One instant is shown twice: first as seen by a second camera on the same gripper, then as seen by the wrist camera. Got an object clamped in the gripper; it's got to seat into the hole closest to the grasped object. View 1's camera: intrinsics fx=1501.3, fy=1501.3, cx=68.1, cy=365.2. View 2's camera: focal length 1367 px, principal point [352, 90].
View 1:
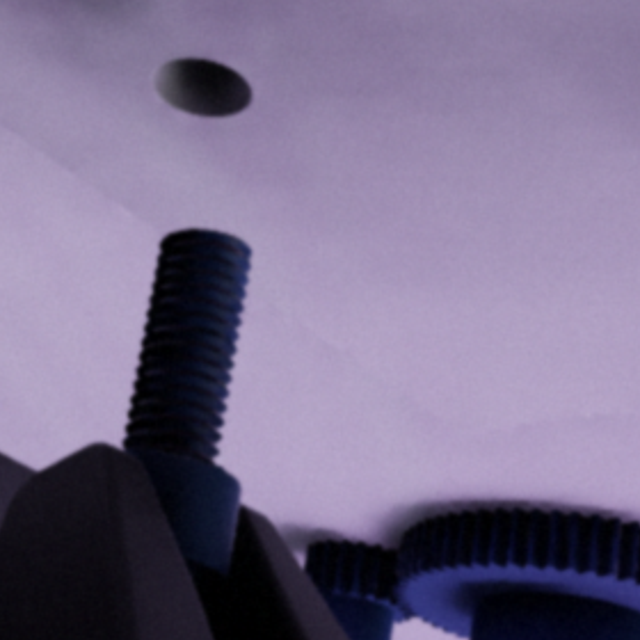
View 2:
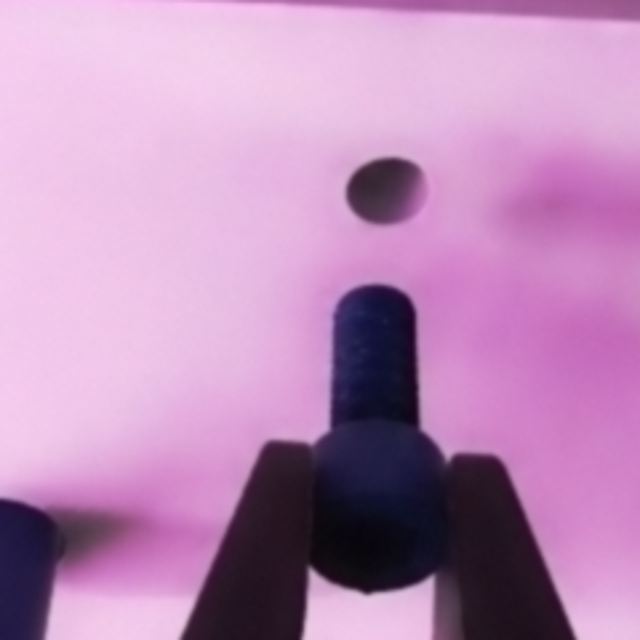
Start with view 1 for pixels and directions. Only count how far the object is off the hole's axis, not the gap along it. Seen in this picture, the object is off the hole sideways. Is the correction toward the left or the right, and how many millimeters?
Toward the left, 3.4 mm
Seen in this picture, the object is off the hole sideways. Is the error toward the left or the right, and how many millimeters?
Toward the right, 3.4 mm
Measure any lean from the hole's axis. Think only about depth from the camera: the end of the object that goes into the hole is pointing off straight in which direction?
Toward the camera
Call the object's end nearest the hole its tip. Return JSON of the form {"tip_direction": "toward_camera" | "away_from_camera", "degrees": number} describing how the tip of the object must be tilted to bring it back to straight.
{"tip_direction": "away_from_camera", "degrees": 4}
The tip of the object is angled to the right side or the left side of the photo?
It is angled to the left side.
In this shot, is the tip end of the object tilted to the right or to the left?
It's tilted to the left.
